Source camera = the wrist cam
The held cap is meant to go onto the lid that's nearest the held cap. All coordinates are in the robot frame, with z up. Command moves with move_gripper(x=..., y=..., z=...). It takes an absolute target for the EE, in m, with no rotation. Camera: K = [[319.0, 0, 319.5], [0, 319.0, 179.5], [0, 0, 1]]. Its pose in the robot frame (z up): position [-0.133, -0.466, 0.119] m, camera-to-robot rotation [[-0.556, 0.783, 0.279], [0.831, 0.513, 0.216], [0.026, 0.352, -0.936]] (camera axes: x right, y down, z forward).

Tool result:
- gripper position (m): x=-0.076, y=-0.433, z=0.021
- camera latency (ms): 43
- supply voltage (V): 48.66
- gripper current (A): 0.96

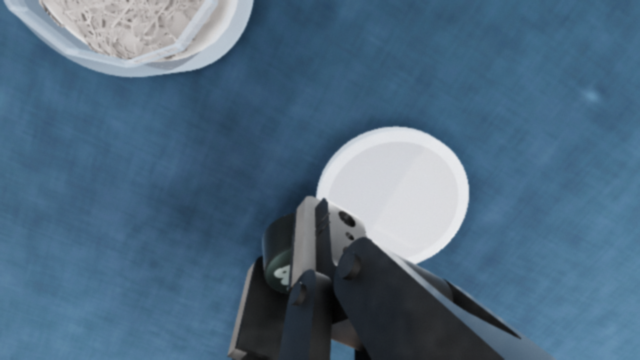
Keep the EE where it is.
move_gripper(x=-0.076, y=-0.433, z=0.021)
